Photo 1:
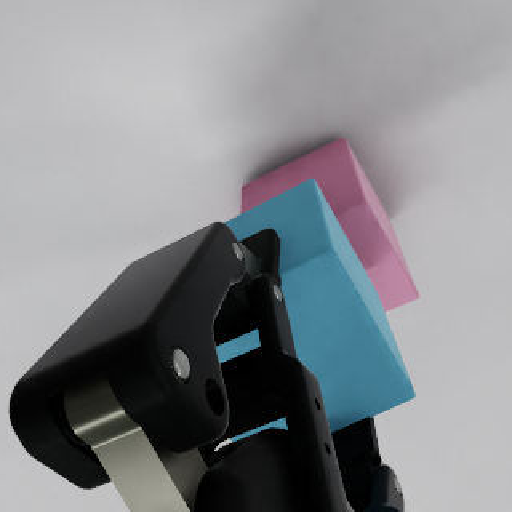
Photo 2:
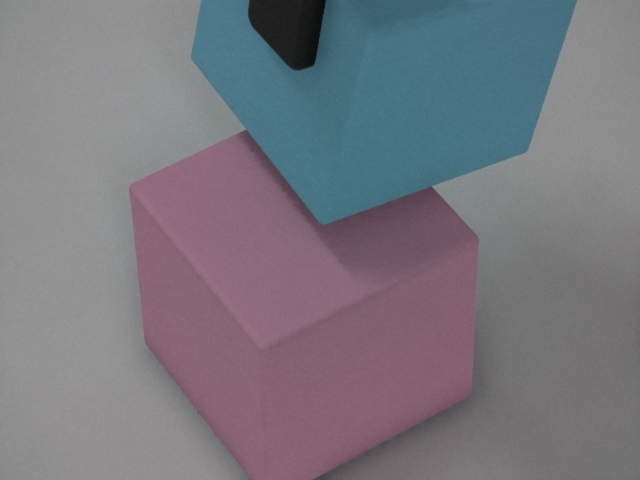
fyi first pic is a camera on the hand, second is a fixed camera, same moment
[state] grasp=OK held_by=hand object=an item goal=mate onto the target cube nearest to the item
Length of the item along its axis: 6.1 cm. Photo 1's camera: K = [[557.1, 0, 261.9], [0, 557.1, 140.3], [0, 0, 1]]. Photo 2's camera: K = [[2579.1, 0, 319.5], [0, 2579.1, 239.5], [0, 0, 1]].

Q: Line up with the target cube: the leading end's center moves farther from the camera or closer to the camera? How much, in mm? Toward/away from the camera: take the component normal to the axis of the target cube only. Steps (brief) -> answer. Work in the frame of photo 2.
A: Photo 2: leading end at (358, 106), target cube at (302, 209)
Photo 1: leading end at (281, 268), target cube at (331, 280)
Let g be the gap along the axis, d the offset away from photo 2's camera, and s the offset to the right in photo 2
s ≈ 13.7 mm
In photo 2 it looks 24.4 mm out along the axis: 0.67 g + 0.74 d - 0.01 s = 24.4
In photo 1 it looks -19.4 mm across the axis (right is positive): -0.97 d + 0.26 s = -19.4
Solving: g = 10.5 mm, d = 23.7 mm
Answer: 23.7 mm closer

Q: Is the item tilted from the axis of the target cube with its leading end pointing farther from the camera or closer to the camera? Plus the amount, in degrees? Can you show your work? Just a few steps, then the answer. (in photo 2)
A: Leading end at (358, 106)
30 mm back along its center line: (381, 14)
If it were straight, that would be at (358, 15)
The difference has a component of 2.2 px farther from the camera
At about 3.02 px/mm, that's 2.2 / 3.02 = 0.7 mm
Its back end leans asin(0.7 / 30) = 1° that way, so its leading end points closer to the camera
Answer: 1° closer

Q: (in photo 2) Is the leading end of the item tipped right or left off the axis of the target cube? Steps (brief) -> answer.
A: Leading end at (358, 106)
30 mm back along its center line: (381, 14)
If it were straight, that would be at (358, 15)
The difference has a component of 23.9 px right
At about 4.34 px/mm, that's 23.9 / 4.34 = 5.5 mm
Its back end leans asin(5.5 / 30) = 11° that way, so its leading end points left
Answer: left

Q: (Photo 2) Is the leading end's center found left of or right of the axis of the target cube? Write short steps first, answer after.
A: Leading end at (358, 106), target cube at (302, 209)
Gap along the axis ≈ 10.3 mm
Pushed straight on, it lands at (358, 135)
Its miss has a component of 57.5 px right
Scale that way ≈ 4.19 px/mm
Offset = 57.5 / 4.19 = 13.7 mm
Answer: right

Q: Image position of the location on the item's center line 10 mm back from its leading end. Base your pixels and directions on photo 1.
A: (282, 281)

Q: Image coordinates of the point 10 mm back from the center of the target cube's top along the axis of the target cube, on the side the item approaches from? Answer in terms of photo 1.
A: (334, 295)

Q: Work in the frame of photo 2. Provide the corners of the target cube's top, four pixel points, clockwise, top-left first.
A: (125, 183), (339, 81), (482, 236), (260, 349)

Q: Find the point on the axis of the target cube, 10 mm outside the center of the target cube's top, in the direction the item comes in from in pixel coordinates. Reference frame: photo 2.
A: (301, 181)

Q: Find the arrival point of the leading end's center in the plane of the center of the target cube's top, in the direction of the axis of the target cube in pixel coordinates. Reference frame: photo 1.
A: (280, 253)

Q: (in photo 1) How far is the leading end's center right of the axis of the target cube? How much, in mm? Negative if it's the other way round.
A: -20.5
